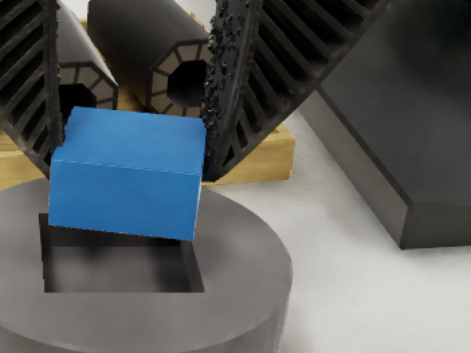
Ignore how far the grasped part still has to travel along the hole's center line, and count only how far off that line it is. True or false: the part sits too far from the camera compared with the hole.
True
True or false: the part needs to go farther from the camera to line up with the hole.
False
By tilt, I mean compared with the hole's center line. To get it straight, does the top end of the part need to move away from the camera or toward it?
Toward
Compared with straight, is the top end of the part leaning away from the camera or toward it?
Away
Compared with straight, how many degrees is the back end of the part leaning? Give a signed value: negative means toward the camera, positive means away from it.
+3°
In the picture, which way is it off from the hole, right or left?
right
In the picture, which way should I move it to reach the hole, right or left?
left
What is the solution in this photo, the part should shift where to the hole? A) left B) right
A
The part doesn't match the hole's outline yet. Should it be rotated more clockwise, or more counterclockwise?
It should be rotated more counterclockwise.
